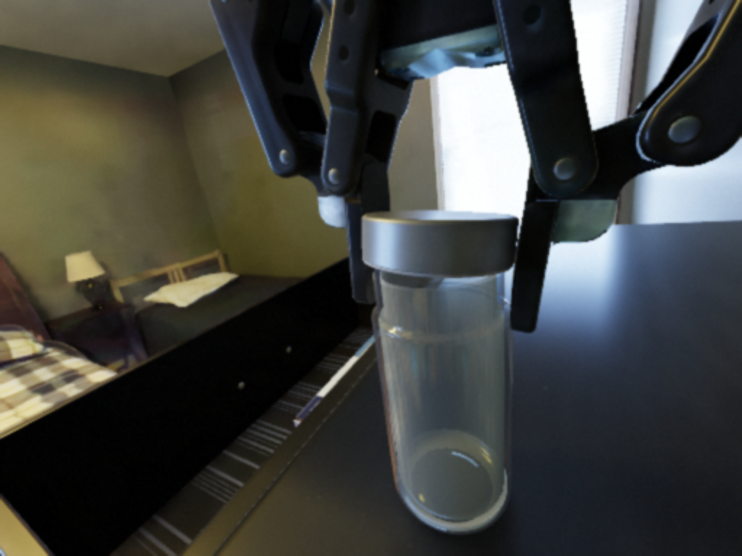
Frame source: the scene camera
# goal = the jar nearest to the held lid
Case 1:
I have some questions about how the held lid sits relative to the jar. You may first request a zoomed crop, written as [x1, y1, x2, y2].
[290, 140, 540, 390]
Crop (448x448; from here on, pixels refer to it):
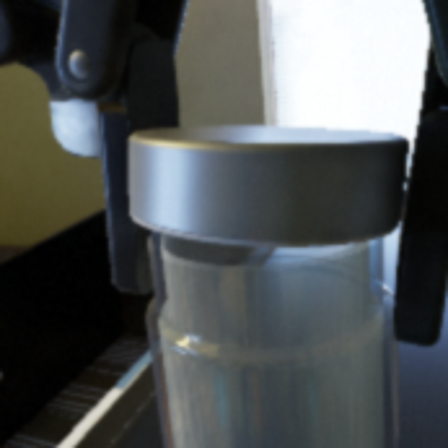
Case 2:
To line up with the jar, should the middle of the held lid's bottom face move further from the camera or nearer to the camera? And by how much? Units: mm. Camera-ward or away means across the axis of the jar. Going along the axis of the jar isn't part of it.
0.3 mm nearer
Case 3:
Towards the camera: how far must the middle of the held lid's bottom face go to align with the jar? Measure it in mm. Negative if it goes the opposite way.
+0.3
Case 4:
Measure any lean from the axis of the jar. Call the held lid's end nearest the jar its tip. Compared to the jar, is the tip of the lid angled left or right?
Left.
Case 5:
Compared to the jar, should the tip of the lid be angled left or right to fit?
Right.
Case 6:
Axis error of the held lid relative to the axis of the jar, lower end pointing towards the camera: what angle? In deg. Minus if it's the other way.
+4.3
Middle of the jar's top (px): (264, 292)
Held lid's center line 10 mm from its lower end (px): (261, 155)
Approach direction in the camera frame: [0.13, 0.94, 0.31]
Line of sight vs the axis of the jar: 66.4 degrees
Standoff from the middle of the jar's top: 14.6 mm
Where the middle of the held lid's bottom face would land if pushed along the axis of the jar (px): (264, 292)
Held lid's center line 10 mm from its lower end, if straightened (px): (254, 156)
